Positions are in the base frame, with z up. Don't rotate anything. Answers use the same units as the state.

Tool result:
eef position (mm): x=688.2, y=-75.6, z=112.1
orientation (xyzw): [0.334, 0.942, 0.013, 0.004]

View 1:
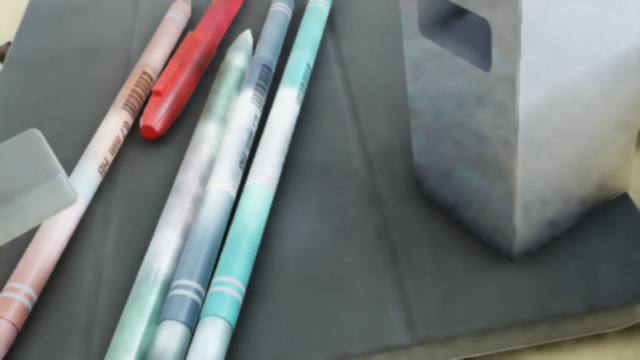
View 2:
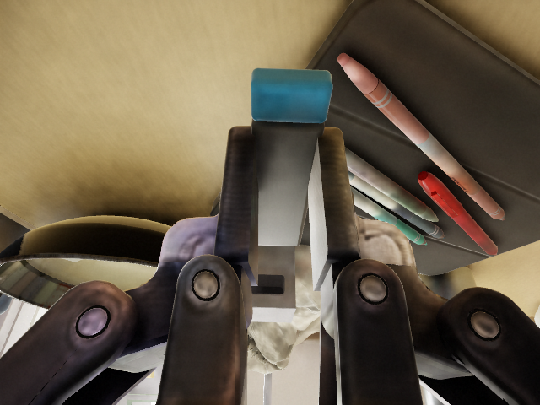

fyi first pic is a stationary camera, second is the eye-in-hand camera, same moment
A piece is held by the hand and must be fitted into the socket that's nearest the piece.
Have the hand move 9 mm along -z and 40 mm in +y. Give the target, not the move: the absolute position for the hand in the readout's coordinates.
x=688.2, y=-35.6, z=103.1
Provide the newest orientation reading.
[0.334, 0.942, 0.013, 0.004]
